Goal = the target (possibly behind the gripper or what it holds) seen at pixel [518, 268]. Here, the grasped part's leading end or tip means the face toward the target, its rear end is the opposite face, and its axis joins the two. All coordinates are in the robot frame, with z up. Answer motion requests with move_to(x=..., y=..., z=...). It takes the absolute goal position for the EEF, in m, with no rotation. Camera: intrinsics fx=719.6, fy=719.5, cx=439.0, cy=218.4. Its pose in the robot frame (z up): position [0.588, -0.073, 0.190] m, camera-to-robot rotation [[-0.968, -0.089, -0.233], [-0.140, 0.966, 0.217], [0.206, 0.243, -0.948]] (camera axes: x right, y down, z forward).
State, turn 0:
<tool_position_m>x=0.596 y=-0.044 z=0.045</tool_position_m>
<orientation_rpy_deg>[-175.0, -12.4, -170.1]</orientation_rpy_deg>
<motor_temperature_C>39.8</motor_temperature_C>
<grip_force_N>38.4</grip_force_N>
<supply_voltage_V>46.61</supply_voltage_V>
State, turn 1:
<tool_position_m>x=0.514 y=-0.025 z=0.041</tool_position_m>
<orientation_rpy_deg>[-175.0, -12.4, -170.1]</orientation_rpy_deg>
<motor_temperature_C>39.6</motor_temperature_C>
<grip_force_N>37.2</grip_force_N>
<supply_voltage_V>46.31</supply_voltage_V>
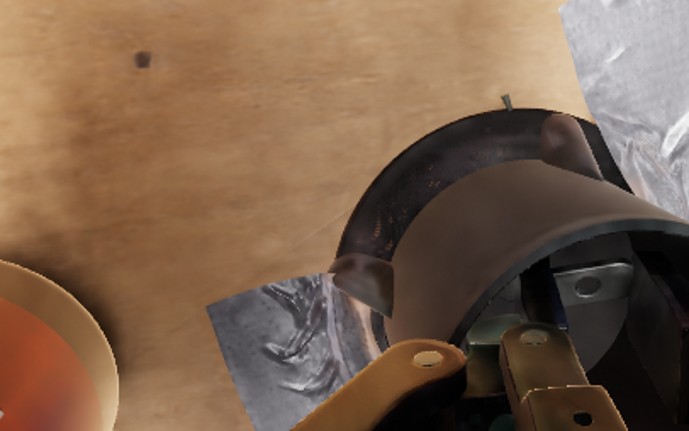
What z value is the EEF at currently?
0.041 m
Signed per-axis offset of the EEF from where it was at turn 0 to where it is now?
x=-0.082 y=0.019 z=-0.004
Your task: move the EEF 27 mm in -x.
move_to(x=0.487, y=-0.025, z=0.041)
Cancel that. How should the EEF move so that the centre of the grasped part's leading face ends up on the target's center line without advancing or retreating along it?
move_to(x=0.518, y=-0.017, z=0.041)
